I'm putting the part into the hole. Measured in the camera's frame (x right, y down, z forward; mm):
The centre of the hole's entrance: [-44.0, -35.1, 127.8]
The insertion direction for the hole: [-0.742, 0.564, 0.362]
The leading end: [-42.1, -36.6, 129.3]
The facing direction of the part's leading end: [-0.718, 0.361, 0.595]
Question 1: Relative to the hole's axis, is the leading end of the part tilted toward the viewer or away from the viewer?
away
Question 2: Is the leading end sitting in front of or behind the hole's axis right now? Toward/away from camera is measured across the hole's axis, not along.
behind
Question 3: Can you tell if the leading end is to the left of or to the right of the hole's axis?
right
